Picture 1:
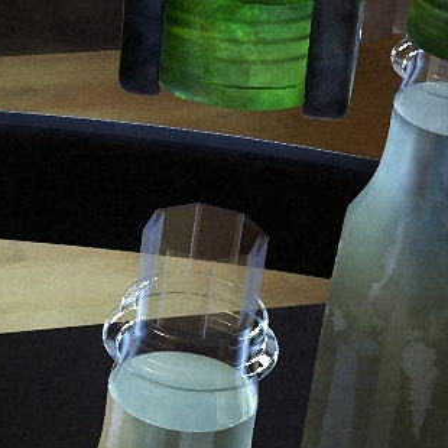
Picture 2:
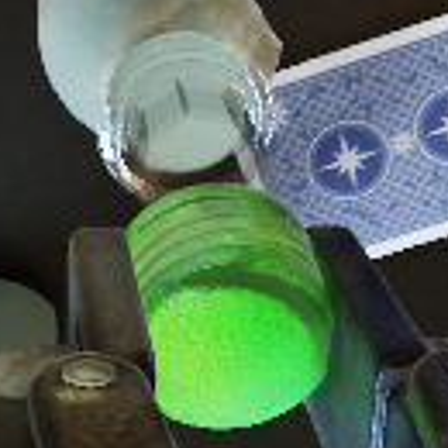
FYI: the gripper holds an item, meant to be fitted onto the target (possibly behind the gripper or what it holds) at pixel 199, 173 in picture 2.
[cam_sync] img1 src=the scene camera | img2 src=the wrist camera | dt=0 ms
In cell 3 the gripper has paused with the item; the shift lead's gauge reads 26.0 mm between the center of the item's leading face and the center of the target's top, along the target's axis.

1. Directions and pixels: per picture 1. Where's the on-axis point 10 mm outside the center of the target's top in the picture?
(213, 179)

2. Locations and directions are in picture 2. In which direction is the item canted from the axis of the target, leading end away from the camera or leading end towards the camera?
Towards

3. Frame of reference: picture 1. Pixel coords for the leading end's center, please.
(234, 86)

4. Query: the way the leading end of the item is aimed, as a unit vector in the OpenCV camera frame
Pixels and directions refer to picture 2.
[-0.06, -0.51, 0.86]

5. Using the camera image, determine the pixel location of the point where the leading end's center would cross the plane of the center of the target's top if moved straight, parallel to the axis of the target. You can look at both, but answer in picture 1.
(213, 228)

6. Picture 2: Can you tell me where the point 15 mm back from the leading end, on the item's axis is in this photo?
(229, 338)

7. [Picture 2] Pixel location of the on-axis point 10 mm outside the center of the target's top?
(206, 200)

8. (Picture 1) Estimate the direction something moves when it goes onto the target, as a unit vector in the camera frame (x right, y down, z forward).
[-0.11, 0.87, 0.49]

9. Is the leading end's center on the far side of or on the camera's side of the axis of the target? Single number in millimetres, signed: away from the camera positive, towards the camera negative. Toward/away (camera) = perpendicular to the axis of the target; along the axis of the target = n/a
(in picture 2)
1.6

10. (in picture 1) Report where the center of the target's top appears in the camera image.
(206, 233)

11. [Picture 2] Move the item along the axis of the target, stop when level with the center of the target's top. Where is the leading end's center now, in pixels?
(191, 185)

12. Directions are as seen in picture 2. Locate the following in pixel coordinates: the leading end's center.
(211, 264)

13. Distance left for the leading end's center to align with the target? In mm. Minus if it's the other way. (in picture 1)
1.1

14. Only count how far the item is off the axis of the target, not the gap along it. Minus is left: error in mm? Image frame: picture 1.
1.1 mm

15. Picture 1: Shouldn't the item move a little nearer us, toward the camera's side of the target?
Yes

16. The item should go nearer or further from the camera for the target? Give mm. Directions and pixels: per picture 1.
Nearer, 1.9 mm.
